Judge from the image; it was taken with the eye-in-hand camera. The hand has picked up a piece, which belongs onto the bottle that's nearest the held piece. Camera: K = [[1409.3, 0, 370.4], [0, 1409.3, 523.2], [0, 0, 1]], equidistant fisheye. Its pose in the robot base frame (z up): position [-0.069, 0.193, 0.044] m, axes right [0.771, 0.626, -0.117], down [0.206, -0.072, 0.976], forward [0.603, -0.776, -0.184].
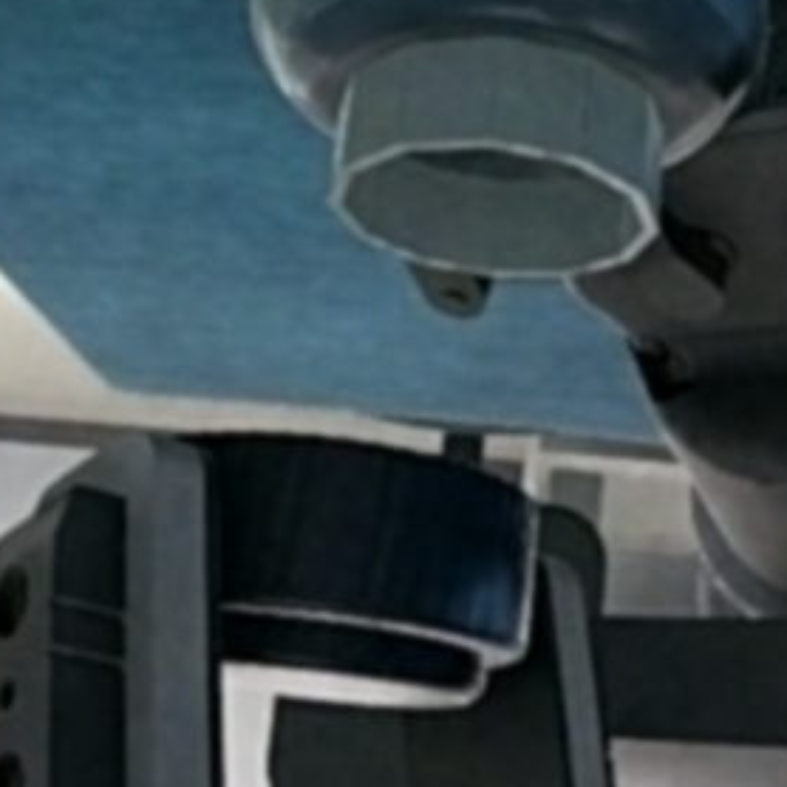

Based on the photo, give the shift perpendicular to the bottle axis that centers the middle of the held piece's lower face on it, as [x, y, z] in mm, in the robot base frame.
[12.3, 5.9, 0.0]

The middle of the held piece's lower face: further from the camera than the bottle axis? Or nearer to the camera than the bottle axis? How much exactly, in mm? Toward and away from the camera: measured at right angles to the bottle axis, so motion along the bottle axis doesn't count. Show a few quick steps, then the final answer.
Leading end at (330, 485), bottle at (491, 215)
Gap along the axis ≈ 32.2 mm
Pushed straight on, it lands at (368, 190)
Its miss has a component of 11.6 px nearer to the camera
Scale that way ≈ 3.75 px/mm
Offset = 11.6 / 3.75 = 3.1 mm
Final answer: 3.1 mm nearer

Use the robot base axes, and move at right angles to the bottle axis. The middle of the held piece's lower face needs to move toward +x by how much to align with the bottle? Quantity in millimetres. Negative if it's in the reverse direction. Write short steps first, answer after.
Move to the right ≈ 13.3 mm, along [0.78, 0.63, 0.00]
Move further from the camera ≈ 3.1 mm, along [0.63, -0.78, 0.00]
x: 13.3 × 0.78 + 3.1 × 0.63 = 12.3 mm
Final answer: 12.3

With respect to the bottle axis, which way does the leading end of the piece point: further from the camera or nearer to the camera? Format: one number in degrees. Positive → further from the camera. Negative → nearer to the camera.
1

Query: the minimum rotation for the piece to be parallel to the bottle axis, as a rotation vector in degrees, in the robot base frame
[1, 1, 0]

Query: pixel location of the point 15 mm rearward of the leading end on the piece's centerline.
(310, 633)

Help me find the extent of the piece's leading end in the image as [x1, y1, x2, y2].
[123, 423, 538, 533]

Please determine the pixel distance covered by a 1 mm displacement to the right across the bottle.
9.3

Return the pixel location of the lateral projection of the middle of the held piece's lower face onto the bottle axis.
(461, 506)

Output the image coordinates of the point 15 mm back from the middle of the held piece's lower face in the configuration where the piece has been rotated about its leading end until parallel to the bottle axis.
(311, 634)

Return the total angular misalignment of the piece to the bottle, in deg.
1
